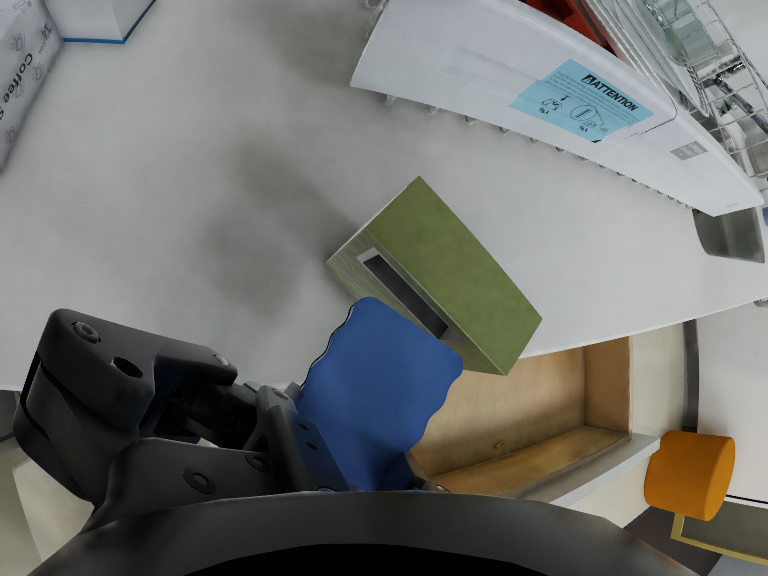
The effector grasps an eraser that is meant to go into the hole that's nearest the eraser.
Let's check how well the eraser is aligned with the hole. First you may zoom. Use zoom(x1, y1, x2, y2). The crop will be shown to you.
zoom(220, 250, 530, 560)
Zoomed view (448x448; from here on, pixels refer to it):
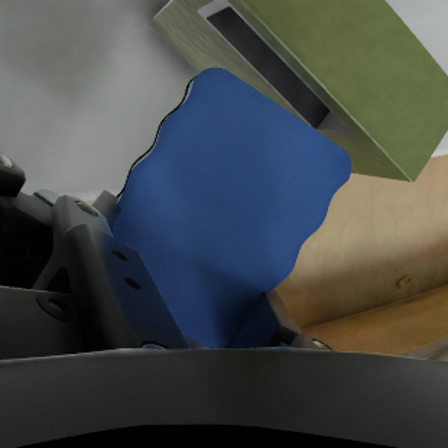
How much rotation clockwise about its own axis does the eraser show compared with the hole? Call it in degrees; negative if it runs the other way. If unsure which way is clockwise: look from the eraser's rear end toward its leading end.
-9
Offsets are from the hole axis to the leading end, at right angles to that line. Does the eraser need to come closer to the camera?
No.
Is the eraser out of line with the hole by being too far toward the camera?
Yes
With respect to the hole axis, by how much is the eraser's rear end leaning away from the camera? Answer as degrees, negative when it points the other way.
8
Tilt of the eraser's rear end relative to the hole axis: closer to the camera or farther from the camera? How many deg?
Farther, 8°
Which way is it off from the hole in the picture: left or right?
Right
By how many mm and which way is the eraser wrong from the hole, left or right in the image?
7.9 mm right
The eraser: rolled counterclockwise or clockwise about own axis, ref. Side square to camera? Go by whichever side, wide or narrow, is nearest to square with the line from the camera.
Clockwise
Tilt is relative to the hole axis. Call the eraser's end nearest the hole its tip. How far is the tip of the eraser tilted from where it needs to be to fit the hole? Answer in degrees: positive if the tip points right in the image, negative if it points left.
-7°
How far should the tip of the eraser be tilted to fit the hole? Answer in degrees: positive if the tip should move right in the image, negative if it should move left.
+7°
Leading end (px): (279, 110)
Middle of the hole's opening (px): (276, 73)
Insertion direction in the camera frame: [0.63, -0.70, 0.32]
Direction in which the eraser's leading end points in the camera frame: [0.54, -0.81, 0.20]
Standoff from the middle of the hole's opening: 10.5 mm
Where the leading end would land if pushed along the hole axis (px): (300, 84)
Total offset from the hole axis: 10.1 mm
